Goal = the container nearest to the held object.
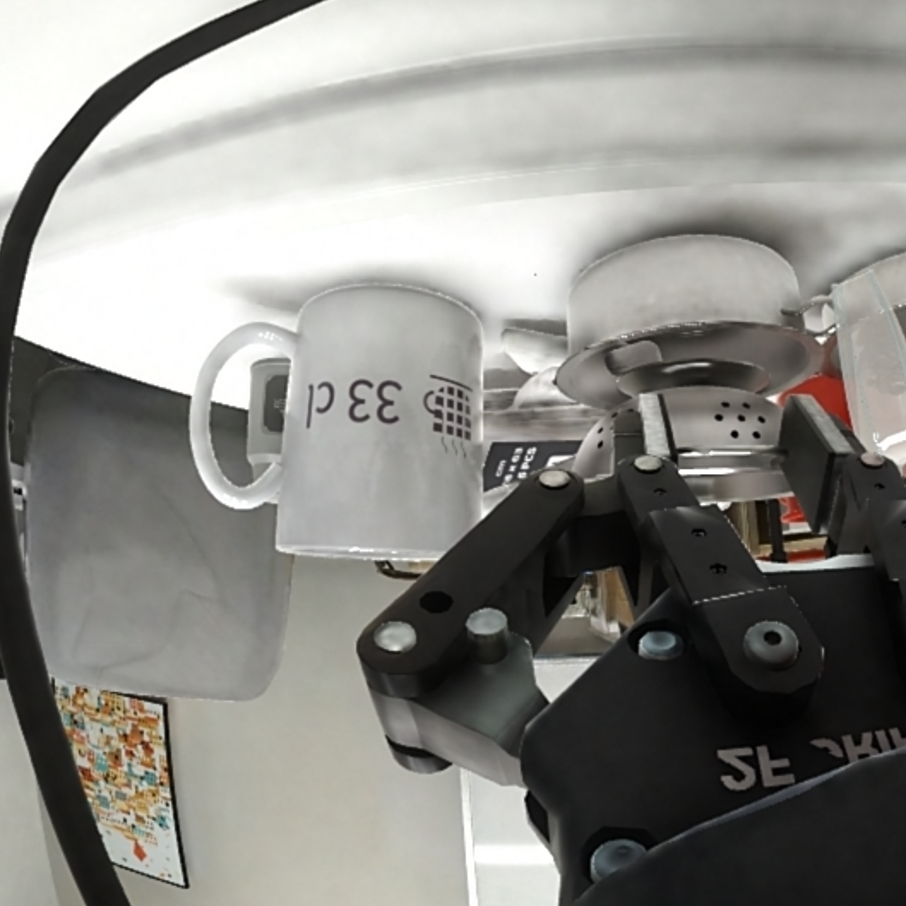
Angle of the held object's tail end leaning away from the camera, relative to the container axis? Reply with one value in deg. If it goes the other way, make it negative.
2
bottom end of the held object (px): [693, 381]
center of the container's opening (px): [690, 377]
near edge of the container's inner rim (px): [685, 331]
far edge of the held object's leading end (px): [695, 399]
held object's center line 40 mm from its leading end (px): [695, 490]
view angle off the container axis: 72 degrees
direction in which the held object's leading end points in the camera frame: [0.02, -0.96, 0.30]
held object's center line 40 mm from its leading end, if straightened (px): [703, 489]
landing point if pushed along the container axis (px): [693, 376]
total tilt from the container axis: 4 degrees
